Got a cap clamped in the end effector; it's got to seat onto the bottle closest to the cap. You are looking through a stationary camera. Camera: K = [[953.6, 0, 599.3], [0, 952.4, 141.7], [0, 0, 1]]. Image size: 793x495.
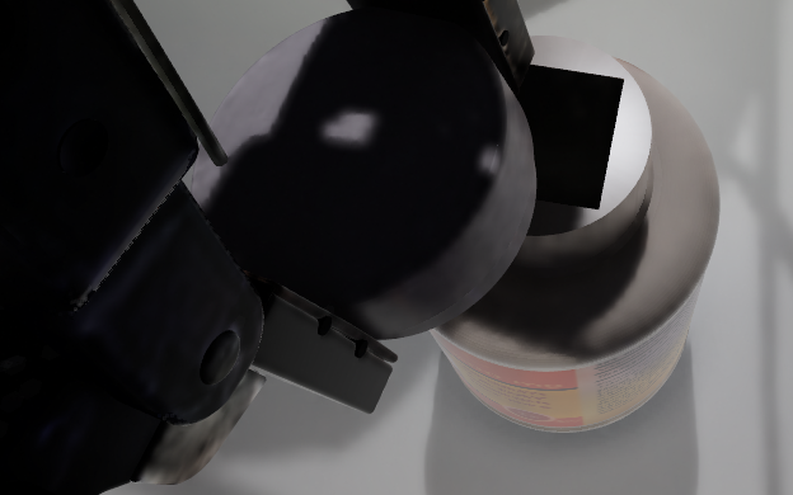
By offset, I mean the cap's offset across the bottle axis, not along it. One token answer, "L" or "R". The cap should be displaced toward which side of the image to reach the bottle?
R

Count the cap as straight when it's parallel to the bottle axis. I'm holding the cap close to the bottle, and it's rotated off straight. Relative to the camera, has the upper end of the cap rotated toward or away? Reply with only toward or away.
away

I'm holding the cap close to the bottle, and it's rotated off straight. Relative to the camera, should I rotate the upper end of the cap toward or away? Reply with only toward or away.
toward

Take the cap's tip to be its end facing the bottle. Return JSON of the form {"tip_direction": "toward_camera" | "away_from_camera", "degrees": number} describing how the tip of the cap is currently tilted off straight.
{"tip_direction": "toward_camera", "degrees": 7}

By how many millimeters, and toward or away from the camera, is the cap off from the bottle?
7.8 mm toward the camera.

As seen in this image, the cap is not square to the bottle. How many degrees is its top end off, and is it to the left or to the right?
12 degrees, to the left

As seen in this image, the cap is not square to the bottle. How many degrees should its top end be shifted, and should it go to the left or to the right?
12 degrees, to the right
